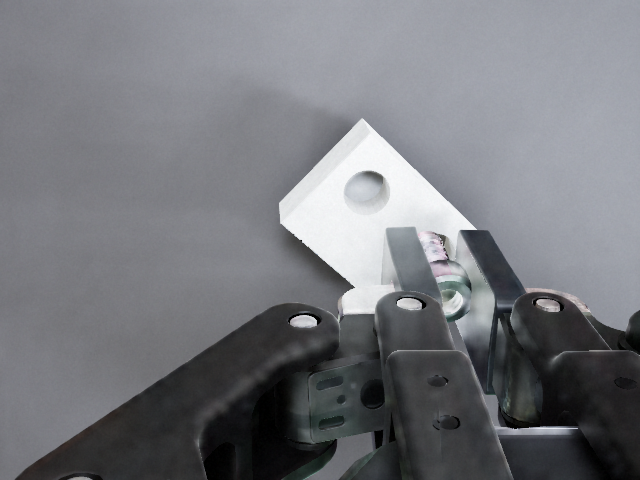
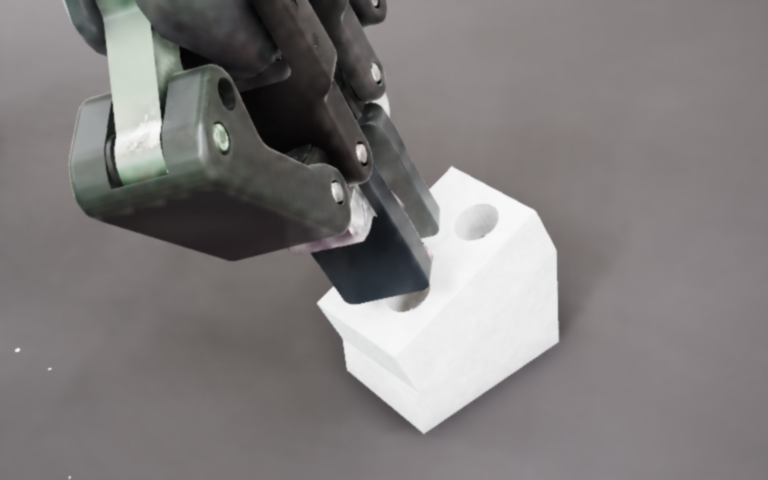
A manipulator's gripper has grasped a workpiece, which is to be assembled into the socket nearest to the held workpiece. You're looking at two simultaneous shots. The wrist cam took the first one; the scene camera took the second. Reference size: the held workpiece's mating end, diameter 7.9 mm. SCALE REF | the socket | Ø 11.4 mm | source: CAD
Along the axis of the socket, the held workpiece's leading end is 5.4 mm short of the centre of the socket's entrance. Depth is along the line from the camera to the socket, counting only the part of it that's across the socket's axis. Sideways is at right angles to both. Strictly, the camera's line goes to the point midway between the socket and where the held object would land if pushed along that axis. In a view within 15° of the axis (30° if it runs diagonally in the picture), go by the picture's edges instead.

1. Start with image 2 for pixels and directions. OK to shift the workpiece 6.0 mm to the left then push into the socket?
No. Tilt the workpiece's tail end 8° to the right and 5° toward the viewer, pivoting on its leading end. Then make that move, and slide it straight in.
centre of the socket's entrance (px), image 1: (433,254)
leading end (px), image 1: (425,244)
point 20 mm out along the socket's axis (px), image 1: (453,289)
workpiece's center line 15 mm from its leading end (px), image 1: (438,279)
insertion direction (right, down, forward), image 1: [-0.08, -0.38, 0.92]
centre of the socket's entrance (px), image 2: (407,292)
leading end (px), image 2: (419,263)
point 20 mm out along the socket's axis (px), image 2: (373,240)
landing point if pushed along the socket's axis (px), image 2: (427,276)
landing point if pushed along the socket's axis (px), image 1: (421,236)
